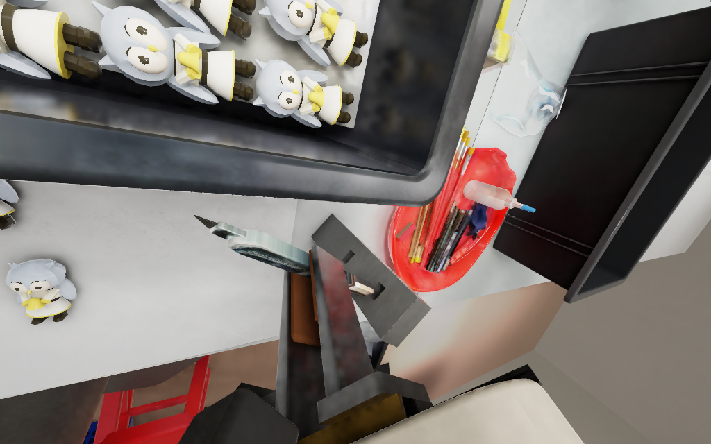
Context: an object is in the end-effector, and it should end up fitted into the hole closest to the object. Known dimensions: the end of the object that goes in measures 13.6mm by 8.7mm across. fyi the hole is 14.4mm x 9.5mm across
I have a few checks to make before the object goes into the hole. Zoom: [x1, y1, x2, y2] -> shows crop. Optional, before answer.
[330, 220, 430, 320]
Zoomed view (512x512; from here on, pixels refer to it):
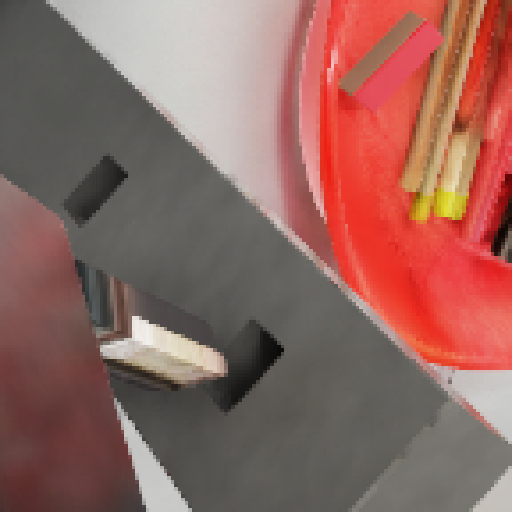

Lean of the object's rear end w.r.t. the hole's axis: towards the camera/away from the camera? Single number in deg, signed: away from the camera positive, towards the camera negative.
-8.9

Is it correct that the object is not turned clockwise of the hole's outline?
No

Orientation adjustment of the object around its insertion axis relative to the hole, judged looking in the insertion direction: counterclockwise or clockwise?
counterclockwise

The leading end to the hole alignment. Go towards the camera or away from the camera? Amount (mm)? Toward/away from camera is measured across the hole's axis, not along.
Towards, 7.6 mm

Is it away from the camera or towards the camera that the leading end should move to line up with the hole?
Towards

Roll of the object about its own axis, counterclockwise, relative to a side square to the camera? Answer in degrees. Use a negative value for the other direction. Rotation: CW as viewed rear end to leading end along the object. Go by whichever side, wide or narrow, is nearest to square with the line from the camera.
+33.5
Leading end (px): (190, 362)
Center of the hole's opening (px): (240, 365)
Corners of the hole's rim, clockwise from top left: (254, 315), (285, 350), (226, 416), (197, 379)
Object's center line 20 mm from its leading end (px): (126, 336)
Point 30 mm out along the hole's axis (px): (133, 293)
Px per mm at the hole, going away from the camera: 4.8
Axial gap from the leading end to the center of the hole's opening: 2.2 mm
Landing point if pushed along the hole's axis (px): (197, 367)
